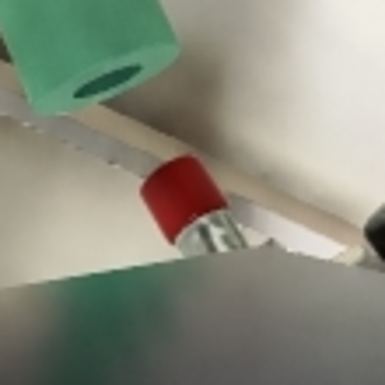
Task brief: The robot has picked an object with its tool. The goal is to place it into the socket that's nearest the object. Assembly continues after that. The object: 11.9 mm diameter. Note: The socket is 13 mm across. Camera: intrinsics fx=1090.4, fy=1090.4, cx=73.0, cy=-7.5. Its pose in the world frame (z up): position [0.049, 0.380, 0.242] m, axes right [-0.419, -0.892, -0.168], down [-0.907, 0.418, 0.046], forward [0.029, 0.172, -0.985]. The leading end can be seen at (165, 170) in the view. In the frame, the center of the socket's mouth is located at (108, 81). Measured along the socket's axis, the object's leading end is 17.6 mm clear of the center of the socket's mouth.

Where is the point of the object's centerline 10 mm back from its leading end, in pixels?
(196, 219)

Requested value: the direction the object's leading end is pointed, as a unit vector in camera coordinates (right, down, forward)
[-0.47, -0.72, 0.52]

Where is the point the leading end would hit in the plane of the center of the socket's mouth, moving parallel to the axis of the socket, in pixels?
(123, 75)

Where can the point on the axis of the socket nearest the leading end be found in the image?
(149, 176)

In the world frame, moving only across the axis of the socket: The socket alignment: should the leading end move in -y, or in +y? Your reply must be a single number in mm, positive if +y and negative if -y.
+2.7

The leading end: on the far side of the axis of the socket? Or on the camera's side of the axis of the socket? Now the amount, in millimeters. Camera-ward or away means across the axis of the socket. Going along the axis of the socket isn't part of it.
Can't tell exactly from this view: probably between 1.0 mm to the camera's side and 11.0 mm to the far side. A closer look or another angle would help.

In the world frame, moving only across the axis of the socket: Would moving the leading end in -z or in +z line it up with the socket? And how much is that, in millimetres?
Hard to tell from this view: somewhere between 3.0 mm -z and 7.0 mm +z. I'd look again from closer, or from another side.

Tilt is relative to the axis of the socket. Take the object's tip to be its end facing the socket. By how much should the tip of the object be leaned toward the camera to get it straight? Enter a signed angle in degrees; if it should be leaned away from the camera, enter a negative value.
14.4°

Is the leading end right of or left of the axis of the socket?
Right

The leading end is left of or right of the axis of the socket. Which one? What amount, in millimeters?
Right, 2.8 mm

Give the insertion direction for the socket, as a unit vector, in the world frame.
[0.96, 0.03, -0.26]

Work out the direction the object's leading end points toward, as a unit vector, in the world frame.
[0.86, 0.20, -0.46]

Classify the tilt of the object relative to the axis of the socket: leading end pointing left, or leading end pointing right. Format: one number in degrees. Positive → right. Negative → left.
-8.1
